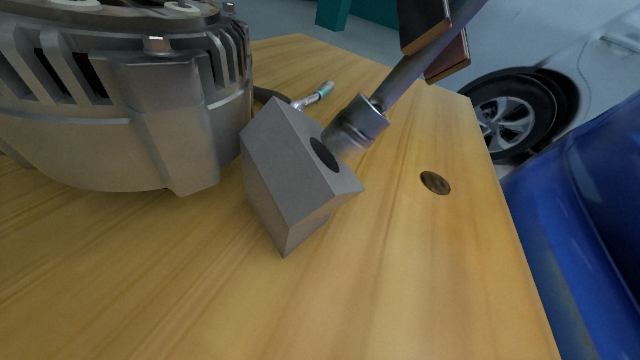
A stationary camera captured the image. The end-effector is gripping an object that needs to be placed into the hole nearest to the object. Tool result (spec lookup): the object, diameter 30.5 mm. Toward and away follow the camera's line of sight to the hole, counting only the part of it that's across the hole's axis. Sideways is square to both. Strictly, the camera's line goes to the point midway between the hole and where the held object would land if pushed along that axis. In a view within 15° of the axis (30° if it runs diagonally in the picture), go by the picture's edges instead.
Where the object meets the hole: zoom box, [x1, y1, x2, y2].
[250, 0, 490, 240]
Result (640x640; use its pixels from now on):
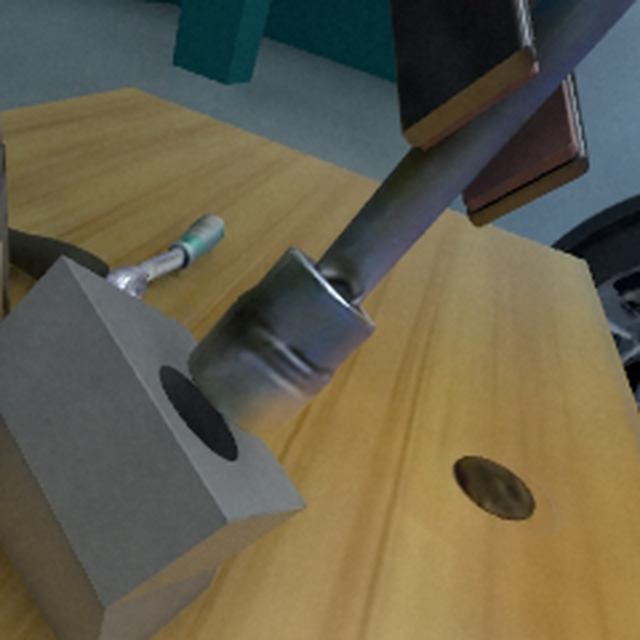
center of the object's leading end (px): (231, 395)
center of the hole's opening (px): (200, 412)
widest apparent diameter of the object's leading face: 117 px
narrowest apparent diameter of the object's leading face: 38 px
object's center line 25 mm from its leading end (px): (300, 322)
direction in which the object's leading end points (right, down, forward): [-0.62, 0.62, 0.48]
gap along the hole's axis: 8.9 mm
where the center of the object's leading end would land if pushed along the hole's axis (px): (205, 416)
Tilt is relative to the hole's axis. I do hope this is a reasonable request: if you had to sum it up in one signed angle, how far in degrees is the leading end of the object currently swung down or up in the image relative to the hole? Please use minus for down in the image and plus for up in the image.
-7°
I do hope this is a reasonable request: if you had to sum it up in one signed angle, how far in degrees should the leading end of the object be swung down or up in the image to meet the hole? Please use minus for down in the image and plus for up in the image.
+7°
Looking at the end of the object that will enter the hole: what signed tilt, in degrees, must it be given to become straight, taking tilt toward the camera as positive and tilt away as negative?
7°
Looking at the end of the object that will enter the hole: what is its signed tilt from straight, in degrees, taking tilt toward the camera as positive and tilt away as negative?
-7°
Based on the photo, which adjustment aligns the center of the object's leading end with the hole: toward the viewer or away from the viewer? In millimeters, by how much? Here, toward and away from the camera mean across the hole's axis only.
Can't tell exactly from this view: probably between 8.0 mm toward and 3.0 mm away. I'd look again from closer, or from another side.
